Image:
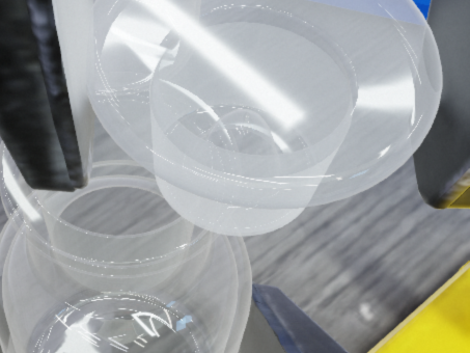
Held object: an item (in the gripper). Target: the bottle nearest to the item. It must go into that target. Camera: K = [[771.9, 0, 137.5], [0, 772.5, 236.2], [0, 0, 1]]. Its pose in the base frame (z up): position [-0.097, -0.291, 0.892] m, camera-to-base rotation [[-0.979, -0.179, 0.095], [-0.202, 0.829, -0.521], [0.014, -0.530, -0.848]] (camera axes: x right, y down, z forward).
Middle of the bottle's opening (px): [118, 159]
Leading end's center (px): [234, 166]
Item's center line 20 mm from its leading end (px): [259, 57]
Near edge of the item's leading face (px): [231, 236]
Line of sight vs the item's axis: 37 degrees
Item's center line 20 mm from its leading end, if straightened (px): [257, 55]
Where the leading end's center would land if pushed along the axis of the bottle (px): [233, 174]

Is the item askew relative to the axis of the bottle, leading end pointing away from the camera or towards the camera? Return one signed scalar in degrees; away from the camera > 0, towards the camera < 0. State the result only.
1

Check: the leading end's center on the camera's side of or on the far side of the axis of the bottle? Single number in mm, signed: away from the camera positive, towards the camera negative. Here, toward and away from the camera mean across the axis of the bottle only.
-0.8

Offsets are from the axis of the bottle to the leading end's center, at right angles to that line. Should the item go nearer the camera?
No

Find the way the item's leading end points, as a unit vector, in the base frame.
[0.01, -0.02, -1.00]

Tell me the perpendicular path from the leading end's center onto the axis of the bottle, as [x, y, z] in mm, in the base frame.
[15.4, 0.8, 0.0]

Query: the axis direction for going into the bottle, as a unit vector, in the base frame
[0.00, 0.00, -1.00]

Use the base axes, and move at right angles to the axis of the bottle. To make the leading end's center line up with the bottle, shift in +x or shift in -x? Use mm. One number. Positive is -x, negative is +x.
-15.4
